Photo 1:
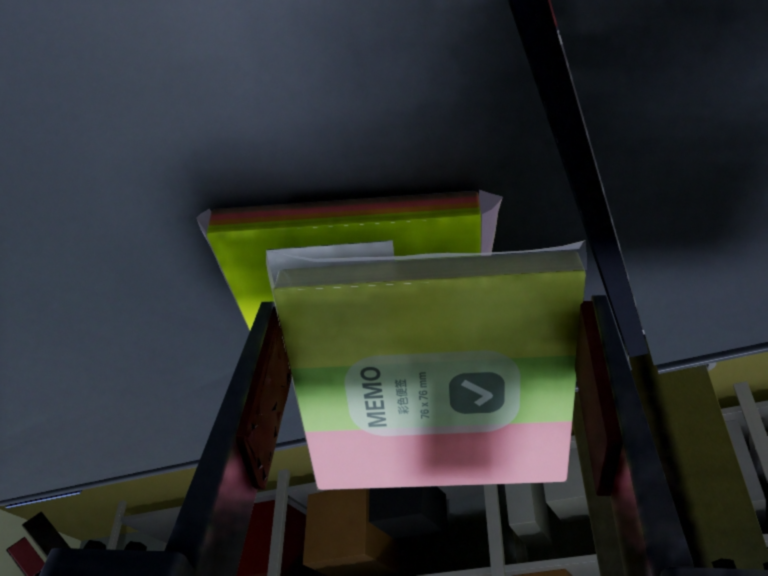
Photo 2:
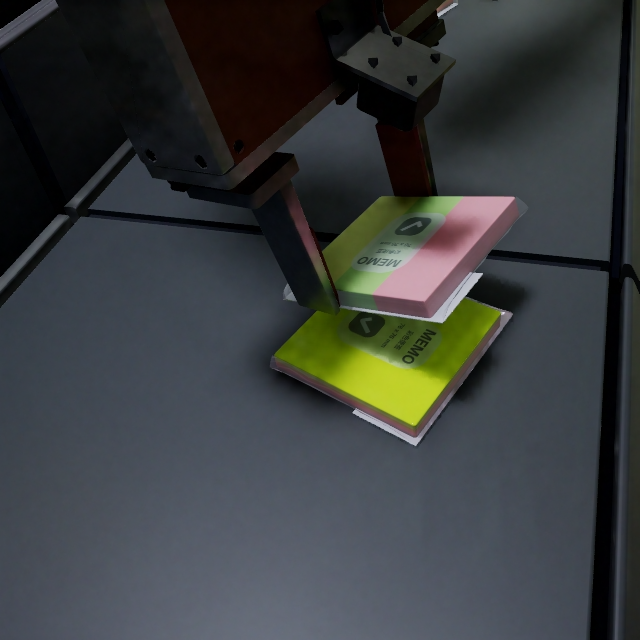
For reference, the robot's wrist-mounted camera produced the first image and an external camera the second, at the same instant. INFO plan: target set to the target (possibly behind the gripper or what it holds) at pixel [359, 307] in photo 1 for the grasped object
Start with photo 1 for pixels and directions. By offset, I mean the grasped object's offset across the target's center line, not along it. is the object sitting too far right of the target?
yes
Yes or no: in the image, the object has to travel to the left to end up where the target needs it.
Yes
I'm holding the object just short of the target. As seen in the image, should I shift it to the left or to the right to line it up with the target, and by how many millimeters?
To the left, 21.6 mm
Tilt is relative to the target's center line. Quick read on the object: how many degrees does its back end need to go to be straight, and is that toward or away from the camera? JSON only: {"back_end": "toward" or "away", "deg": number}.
{"back_end": "away", "deg": 18}
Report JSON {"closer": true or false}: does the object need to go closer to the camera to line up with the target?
{"closer": false}
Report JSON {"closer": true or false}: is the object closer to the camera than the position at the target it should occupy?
{"closer": true}
